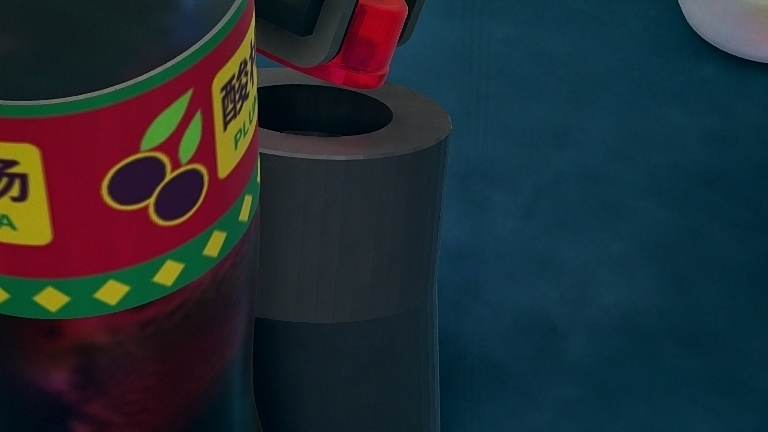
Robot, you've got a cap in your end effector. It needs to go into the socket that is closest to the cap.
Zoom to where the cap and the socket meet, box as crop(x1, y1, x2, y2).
crop(160, 0, 470, 310)
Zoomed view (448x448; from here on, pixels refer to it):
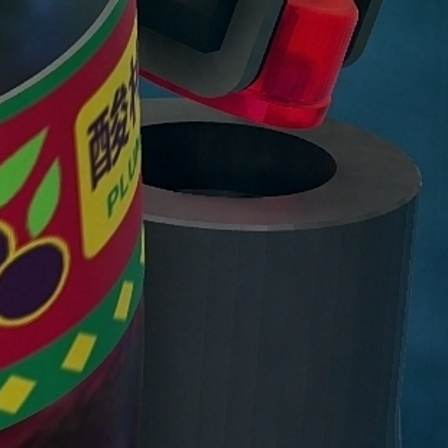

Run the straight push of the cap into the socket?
Not yet. Swing the cap's tail end 16 deg left and 2 deg toward the camera, pivoting on its leading end. Move the cap 2 mm right and 1 mm away from the camera. Then push it straight in.

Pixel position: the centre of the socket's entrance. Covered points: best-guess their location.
[218, 158]

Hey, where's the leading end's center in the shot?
[212, 81]

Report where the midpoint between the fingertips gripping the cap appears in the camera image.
[239, 13]

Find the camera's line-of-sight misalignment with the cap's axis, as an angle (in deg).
76 deg

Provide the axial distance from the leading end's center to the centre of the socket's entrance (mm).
11 mm

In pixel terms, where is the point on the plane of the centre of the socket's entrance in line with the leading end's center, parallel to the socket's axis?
[206, 159]

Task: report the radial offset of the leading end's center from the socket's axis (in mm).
2 mm
